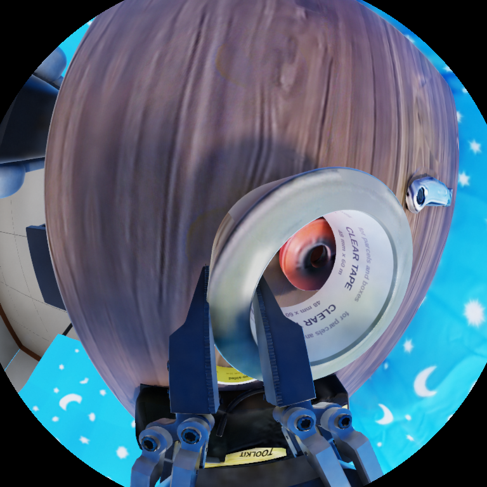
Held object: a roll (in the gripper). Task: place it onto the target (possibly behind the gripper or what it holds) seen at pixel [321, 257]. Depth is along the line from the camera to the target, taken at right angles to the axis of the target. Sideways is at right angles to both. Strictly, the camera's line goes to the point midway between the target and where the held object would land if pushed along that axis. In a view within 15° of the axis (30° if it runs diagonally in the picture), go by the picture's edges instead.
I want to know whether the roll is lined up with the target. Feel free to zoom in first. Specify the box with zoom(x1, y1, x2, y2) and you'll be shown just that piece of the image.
zoom(90, 140, 380, 430)
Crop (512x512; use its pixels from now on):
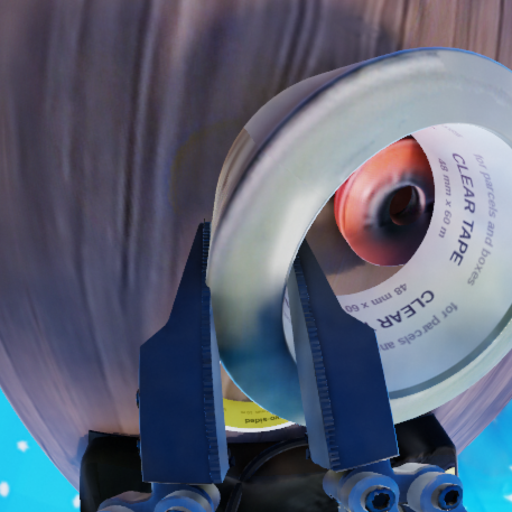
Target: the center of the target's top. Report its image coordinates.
(409, 207)
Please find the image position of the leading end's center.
(354, 211)
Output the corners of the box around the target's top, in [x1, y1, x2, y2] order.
[344, 137, 463, 267]
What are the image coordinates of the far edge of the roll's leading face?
(428, 275)
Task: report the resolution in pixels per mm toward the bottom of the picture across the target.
2.1
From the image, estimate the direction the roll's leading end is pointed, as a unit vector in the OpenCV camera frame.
[-0.13, -0.23, 0.97]
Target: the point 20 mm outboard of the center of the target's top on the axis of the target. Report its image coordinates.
(431, 225)
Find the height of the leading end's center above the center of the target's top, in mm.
8.8
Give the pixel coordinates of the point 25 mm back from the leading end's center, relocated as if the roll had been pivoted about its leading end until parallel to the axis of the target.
(379, 239)
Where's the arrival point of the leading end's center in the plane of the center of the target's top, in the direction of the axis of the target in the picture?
(347, 203)
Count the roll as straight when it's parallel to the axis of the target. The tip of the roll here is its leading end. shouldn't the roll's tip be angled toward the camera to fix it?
yes
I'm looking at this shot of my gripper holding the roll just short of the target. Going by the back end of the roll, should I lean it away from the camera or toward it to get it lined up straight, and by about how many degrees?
Away from the camera, 4°
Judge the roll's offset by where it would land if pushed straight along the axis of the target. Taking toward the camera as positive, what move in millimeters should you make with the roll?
-27.7 mm
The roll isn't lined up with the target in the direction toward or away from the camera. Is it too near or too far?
Too near
